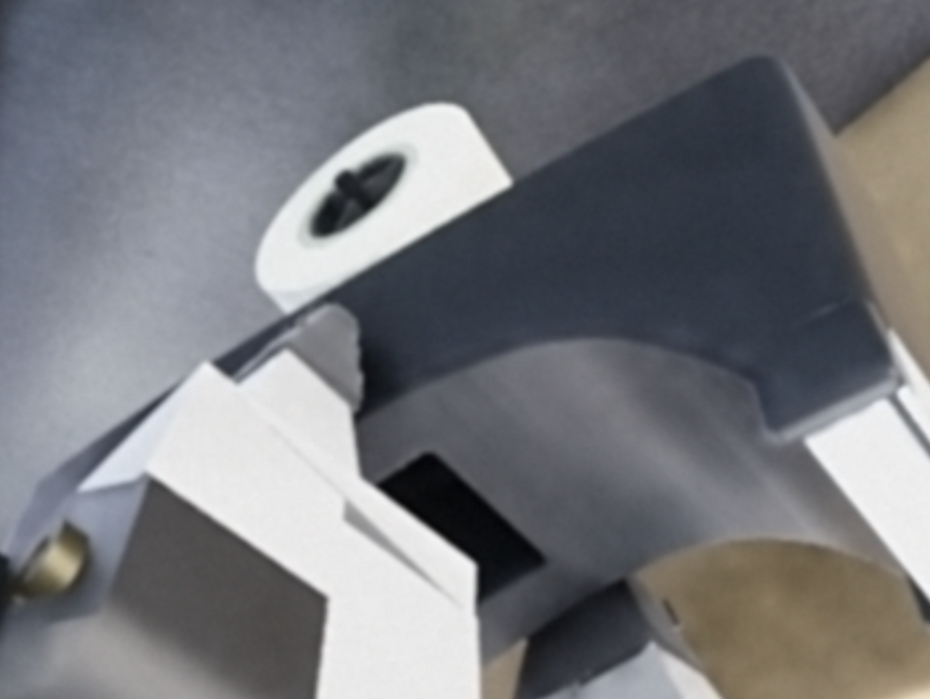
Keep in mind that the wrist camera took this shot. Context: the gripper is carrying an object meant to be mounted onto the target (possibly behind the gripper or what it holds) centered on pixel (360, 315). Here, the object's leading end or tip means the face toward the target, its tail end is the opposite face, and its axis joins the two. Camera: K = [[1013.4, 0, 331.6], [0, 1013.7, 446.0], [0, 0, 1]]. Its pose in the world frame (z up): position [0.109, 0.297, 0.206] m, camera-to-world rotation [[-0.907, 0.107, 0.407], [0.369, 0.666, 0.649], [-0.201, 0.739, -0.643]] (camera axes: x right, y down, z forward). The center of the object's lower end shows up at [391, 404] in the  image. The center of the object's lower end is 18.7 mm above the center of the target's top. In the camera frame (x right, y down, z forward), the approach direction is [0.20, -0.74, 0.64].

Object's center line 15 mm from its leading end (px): [382, 464]
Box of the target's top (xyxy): [299, 263, 422, 362]
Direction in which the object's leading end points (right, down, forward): [0.14, -0.67, 0.73]
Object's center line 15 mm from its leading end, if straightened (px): [376, 471]
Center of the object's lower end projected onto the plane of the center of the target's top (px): [408, 331]

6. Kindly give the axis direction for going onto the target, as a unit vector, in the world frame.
[0.00, 0.00, -1.00]

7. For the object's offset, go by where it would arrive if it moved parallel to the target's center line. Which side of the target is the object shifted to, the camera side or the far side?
The far side, 1 mm.

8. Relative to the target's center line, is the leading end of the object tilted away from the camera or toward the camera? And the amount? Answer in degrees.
Away, 7°

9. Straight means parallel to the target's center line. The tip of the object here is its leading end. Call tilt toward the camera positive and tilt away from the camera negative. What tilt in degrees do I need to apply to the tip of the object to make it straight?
+7°

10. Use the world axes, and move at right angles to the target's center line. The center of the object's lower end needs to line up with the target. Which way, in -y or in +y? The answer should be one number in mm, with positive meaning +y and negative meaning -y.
-6

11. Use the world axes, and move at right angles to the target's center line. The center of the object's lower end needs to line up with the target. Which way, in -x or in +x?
+x

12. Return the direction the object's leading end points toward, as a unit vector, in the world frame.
[0.10, 0.08, -0.99]

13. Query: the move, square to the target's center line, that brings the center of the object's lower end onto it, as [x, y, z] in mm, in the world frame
[7.3, -5.6, 0.0]

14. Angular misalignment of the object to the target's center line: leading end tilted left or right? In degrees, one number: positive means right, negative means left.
-3

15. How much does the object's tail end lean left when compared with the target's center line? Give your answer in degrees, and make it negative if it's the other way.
-3
